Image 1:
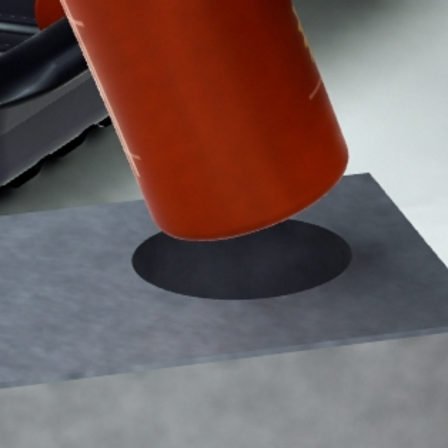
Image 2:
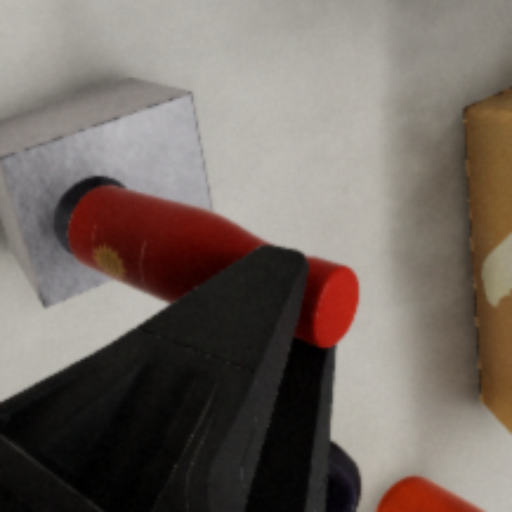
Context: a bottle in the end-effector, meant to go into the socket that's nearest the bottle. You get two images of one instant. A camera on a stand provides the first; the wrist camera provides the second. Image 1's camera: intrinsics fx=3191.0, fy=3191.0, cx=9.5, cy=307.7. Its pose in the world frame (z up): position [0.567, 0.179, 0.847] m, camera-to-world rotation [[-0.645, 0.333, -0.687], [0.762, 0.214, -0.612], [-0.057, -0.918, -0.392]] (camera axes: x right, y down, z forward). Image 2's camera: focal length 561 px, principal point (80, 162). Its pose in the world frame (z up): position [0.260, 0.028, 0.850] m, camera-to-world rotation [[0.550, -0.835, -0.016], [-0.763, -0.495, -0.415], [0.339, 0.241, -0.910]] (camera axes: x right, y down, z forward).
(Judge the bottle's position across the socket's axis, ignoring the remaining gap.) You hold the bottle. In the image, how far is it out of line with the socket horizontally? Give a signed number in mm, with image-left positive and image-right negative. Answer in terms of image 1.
-2.2 mm
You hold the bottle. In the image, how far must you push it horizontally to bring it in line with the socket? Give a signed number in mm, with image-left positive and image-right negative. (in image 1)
+2.2 mm
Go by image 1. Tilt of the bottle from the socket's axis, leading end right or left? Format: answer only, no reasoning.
right
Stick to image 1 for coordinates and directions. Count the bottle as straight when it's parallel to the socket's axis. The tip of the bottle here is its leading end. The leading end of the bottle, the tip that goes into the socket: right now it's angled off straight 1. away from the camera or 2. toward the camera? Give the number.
1
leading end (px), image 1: (256, 195)
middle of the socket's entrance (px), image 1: (241, 256)
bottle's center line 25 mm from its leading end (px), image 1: (191, 34)
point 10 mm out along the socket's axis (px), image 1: (239, 188)
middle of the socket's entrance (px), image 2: (95, 218)
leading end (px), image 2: (99, 226)
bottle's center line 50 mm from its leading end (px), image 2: (222, 270)
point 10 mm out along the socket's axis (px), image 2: (106, 228)
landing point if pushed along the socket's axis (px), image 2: (89, 216)
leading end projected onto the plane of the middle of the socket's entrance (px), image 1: (257, 258)
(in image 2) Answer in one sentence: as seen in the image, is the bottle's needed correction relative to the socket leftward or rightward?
Its needed correction is rightward.
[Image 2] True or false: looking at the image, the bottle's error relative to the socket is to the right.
False
